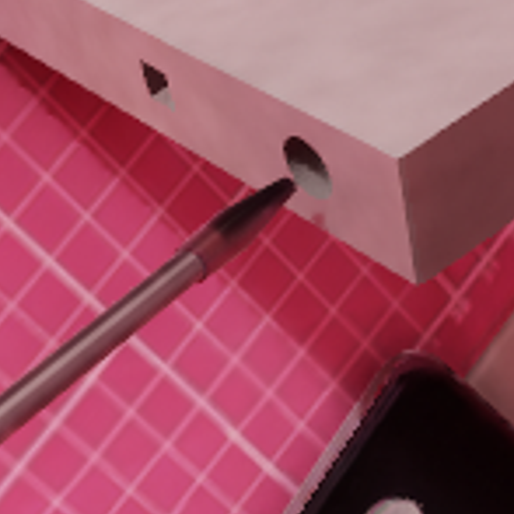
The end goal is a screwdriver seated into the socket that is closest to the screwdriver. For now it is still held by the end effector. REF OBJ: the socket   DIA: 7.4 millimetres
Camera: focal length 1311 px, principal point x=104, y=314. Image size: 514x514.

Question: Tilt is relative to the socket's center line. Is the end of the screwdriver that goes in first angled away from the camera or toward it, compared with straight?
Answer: away
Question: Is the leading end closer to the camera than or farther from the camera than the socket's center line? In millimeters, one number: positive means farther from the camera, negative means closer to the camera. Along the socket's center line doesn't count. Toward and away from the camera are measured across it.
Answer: 0.2
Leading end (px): x=287, y=185
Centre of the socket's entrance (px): x=307, y=168
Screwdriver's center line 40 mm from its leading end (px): x=23, y=403
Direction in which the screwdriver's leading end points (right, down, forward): [0.63, -0.51, 0.58]
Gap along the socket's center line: 2.8 mm
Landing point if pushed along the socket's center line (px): x=308, y=171
